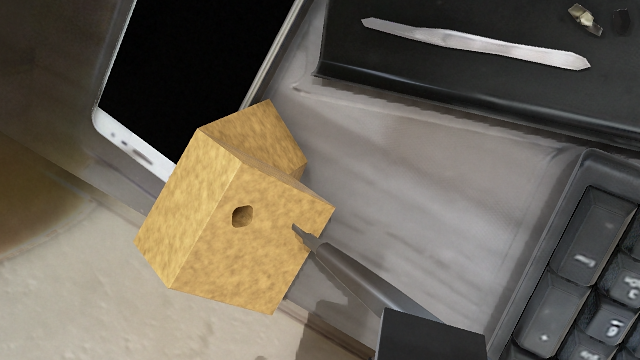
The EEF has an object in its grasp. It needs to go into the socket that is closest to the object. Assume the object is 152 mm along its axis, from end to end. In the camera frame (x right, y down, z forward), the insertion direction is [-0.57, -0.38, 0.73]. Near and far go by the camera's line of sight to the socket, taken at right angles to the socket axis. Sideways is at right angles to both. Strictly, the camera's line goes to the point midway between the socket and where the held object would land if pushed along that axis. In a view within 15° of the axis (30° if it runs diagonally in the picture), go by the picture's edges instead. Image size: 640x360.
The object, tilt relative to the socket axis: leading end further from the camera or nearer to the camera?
Nearer
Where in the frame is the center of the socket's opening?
(242, 216)
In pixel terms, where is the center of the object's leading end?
(292, 226)
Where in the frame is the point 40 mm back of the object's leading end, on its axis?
(380, 297)
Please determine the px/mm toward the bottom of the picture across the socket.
2.8
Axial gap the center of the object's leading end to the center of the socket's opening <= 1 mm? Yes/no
No
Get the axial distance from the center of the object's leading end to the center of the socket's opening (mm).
28.1 mm
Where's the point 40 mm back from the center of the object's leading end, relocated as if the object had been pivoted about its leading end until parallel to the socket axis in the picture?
(368, 287)
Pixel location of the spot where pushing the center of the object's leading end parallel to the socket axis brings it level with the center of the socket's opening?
(250, 192)
